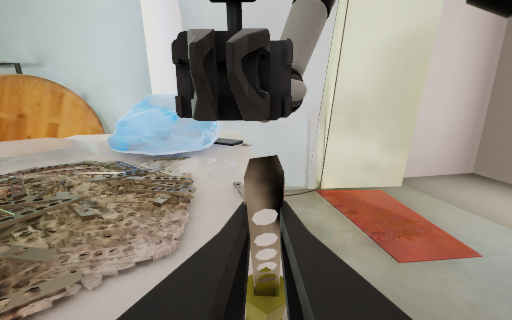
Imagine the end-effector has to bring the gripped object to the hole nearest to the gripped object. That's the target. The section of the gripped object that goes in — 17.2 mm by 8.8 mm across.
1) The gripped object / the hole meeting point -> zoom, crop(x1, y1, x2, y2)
crop(210, 220, 310, 320)
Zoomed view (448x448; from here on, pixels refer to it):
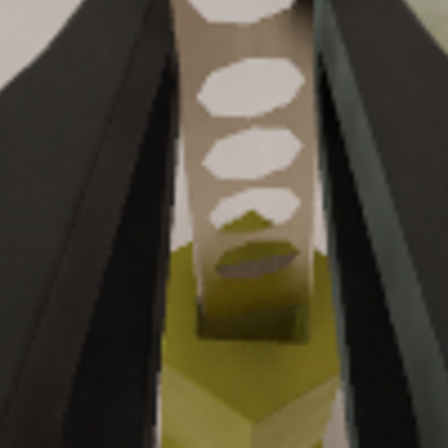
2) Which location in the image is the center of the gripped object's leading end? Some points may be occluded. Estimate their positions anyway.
(253, 286)
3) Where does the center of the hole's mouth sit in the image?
(252, 308)
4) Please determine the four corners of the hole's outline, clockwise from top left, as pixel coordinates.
(196, 274), (308, 279), (311, 344), (194, 338)
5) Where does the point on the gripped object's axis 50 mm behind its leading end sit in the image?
(244, 110)
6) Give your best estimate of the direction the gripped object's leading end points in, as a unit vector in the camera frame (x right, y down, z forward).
[0.05, 0.78, 0.63]
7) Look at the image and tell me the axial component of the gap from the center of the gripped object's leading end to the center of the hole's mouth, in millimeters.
3.5 mm
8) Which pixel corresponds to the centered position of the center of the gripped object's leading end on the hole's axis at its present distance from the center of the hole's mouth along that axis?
(253, 299)
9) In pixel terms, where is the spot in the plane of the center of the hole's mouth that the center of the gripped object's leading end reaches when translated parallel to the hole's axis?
(251, 296)
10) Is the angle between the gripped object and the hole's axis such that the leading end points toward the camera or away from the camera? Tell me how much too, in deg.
Toward, 0.2°
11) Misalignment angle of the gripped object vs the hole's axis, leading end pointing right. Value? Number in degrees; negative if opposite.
+4.6
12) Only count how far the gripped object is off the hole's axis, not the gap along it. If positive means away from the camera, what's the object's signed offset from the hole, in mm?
+1.8 mm
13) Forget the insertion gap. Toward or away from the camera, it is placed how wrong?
Too far away from the camera
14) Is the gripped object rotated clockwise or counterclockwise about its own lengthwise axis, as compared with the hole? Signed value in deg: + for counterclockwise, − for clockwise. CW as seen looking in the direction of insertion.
+10.6
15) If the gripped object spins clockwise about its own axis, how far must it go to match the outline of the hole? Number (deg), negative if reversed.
+10.6
